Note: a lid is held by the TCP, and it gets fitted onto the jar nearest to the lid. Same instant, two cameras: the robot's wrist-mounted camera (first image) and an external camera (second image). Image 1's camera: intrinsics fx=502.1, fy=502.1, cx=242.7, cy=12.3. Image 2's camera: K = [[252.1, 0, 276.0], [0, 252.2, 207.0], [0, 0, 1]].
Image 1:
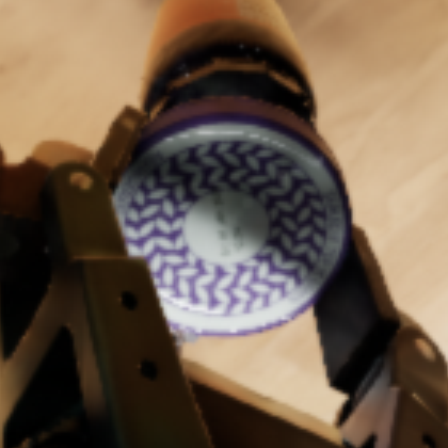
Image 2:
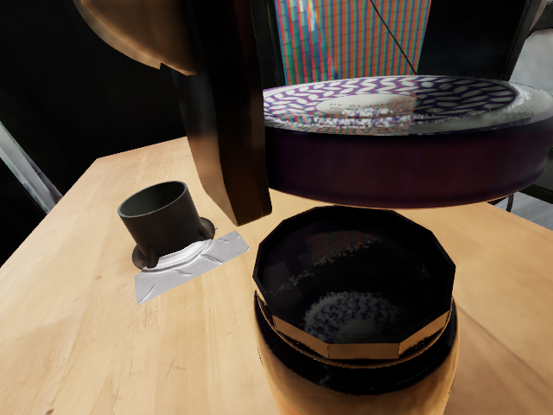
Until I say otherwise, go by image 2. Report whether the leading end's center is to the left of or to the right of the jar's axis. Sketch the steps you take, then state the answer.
Leading end at [361, 138], jar at [344, 253]
Gap along the axis ≈ 36.3 mm
Pushed straight on, it lands at [359, 247]
Its miss has a component of 15.5 px to the right
Scale that way ≈ 3.22 px/mm
Offset = 15.5 / 3.22 = 4.8 mm
So: Right
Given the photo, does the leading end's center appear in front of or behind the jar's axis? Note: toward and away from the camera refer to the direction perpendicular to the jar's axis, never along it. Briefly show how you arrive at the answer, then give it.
Image 2: leading end at [361, 138], jar at [344, 253]
Image 1: leading end at [226, 209], jar at [233, 147]
Let g be the gap along the axis, d the offset away from image 2's camera, and s the offset to the right in image 2
s ≈ 4.8 mm
In image 2 it looks 28.3 mm out along the axis: 0.73 g + 0.68 d - 0.03 s = 28.3
In image 1 it looks -3.6 mm across the axis (right is positive): -0.99 d - 0.17 s = -3.6
Solving: g = 36.3 mm, d = 2.8 mm
So: Behind
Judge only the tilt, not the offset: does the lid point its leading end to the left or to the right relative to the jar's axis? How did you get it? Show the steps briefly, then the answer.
Leading end at [361, 138]
10 mm back along its center line: [366, 95]
If it were straight, that would be at [361, 96]
The difference has a component of 4.6 px to the right
At about 4.64 px/mm, that's 4.6 / 4.64 = 1.0 mm
Its tail end leans asin(1.0 / 10) = 6° that way, so its leading end points to the left
So: Left
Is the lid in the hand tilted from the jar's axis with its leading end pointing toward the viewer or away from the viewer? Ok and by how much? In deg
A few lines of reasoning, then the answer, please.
If it were straight, the lid would be seen about 71° from end-on
It's seen about 73° from end-on
Its tail end leans 73 - 71 = 2° away from the viewer, so its leading end points toward the viewer
So: Toward, 2°
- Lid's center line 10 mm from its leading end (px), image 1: [226, 232]
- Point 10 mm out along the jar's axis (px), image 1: [234, 164]
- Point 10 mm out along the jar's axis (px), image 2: [343, 228]
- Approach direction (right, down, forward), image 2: [0.16, 0.84, 0.52]
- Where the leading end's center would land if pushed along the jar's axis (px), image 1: [221, 138]
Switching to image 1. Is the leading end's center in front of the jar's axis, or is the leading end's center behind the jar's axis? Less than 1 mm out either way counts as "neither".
In front
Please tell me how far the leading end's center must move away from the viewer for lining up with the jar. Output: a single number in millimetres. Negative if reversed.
4.2
